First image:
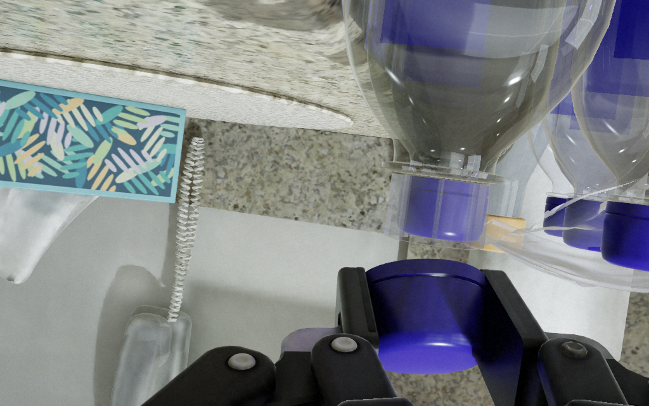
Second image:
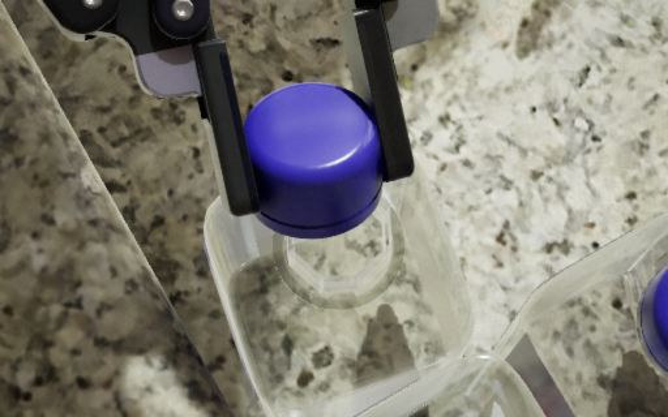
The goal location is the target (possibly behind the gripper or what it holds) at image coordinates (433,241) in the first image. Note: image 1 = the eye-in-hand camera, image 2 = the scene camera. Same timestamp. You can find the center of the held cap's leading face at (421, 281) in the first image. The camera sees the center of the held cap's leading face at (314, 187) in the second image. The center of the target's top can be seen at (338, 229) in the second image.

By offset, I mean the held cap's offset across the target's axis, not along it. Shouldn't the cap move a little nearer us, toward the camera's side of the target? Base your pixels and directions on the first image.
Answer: No
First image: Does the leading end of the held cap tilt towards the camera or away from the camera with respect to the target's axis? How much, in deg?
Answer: 28° away
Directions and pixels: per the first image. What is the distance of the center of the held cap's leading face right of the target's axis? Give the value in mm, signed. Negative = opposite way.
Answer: -1.5
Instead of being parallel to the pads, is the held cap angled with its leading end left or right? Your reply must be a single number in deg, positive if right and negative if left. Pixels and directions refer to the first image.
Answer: 0
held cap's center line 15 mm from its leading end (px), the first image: (424, 341)
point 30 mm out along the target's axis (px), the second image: (338, 201)
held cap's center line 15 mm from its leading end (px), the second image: (310, 140)
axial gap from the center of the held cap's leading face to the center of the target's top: 9.4 mm
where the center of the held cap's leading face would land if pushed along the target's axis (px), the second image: (314, 196)
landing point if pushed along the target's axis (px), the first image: (426, 244)
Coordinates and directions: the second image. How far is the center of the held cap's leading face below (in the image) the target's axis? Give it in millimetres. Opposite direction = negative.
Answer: -7.7
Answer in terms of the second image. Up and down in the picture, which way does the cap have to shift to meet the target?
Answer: Down
